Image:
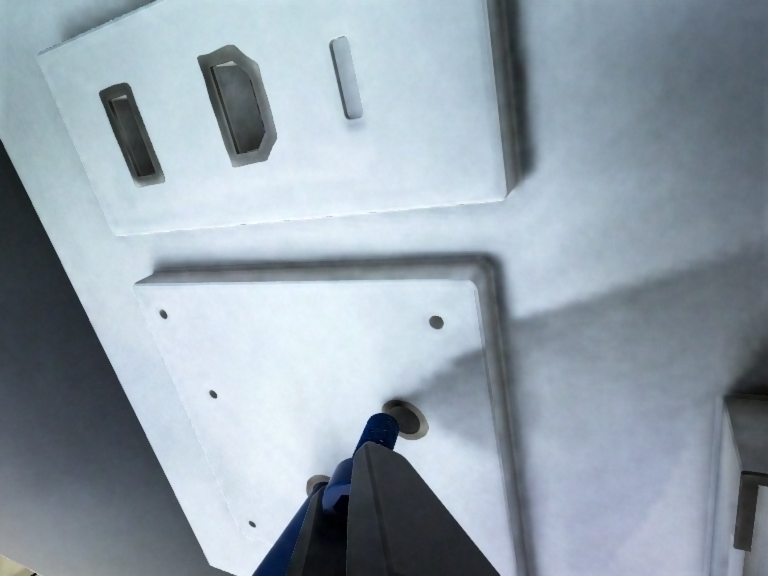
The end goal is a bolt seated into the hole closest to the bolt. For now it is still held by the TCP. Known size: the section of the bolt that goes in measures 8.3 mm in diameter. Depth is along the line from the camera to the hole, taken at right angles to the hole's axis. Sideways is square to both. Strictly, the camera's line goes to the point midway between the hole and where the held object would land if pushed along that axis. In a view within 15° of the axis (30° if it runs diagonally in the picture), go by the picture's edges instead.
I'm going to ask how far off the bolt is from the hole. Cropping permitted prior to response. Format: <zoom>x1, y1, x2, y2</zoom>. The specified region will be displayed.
<zoom>360, 370, 460, 470</zoom>
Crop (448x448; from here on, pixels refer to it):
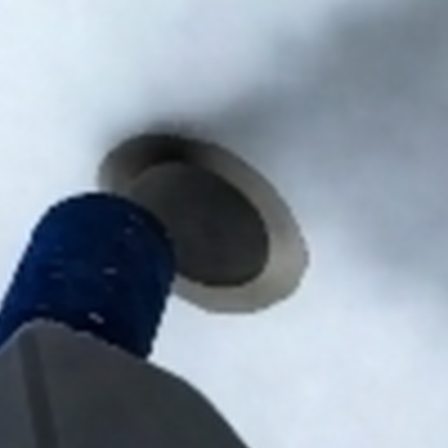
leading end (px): (104, 251)
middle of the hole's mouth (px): (198, 225)
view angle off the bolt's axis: 36°
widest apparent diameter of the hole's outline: 157 px
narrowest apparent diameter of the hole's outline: 106 px
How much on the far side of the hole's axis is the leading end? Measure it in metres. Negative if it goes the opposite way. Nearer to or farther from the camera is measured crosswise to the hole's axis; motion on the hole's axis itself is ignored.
0.002
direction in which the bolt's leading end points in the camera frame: [0.21, -0.30, 0.93]
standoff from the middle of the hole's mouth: 0.004 m
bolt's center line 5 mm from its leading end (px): (85, 304)
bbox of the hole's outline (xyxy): [128, 162, 269, 288]
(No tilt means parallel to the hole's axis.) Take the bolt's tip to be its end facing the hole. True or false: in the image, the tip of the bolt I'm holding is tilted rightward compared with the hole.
False
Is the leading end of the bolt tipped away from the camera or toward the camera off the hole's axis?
away
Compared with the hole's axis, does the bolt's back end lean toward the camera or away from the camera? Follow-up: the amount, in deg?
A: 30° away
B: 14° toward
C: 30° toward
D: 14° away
B
